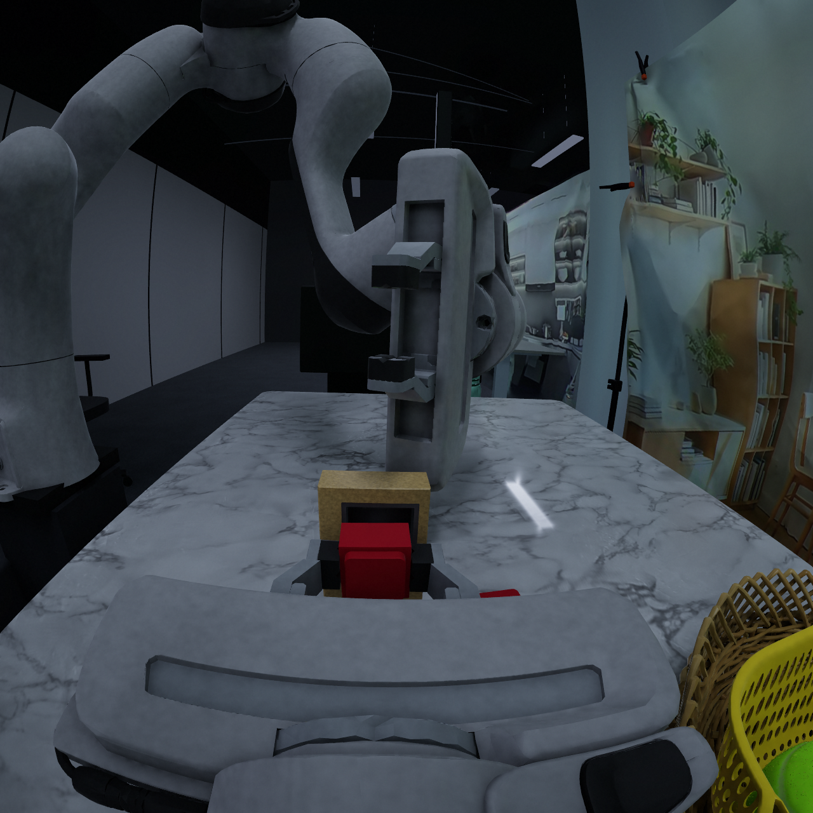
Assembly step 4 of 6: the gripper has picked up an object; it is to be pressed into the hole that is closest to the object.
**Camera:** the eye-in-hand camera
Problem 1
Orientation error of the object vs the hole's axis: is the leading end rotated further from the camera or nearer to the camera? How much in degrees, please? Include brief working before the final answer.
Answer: If it were straight, the object would be seen about 33° from end-on
It's seen about 37° from end-on
Its rear end leans 37 - 33 = 4° further from the camera, so its leading end points nearer to the camera
Final answer: nearer, 4 degrees
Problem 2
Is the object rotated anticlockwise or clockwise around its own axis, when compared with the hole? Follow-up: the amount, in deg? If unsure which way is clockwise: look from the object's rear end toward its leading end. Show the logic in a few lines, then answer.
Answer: Across its leading end, its midline runs from (342, 548) to (407, 548)
Matched to the hole, that would run from (342, 548) to (407, 549)
So it's rolled about 1° anticlockwise
Final answer: anticlockwise, 1 degree
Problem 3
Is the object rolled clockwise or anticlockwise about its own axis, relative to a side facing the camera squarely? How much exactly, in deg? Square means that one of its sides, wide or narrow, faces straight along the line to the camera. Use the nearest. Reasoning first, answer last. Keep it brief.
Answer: Across its leading end, its midline runs from (342, 548) to (407, 548)
Square to the camera, that would run from (342, 548) to (407, 548)
So it's rolled about 0°
Final answer: 0 degrees
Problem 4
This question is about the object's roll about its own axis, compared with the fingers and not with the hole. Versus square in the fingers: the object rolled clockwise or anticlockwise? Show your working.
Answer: Across its leading end, its midline runs from (342, 548) to (407, 548)
Square in the fingers, that would run from (342, 548) to (407, 549)
So it's rolled about 2° anticlockwise
Final answer: anticlockwise
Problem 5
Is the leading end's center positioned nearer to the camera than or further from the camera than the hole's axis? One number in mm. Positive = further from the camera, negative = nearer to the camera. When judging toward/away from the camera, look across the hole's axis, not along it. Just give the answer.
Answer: -0.3
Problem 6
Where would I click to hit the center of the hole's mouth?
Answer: (379, 536)
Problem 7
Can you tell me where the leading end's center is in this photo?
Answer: (375, 549)
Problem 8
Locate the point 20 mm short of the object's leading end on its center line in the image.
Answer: (375, 575)
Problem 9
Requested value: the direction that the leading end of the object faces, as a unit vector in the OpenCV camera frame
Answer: [-0.07, -0.31, 0.95]
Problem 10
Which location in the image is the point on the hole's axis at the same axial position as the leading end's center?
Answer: (380, 549)
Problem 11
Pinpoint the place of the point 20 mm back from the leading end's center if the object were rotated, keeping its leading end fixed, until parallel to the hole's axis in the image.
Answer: (375, 573)
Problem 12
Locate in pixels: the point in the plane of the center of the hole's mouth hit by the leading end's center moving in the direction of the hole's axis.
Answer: (375, 536)
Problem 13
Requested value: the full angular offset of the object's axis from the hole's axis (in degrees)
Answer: 4 degrees
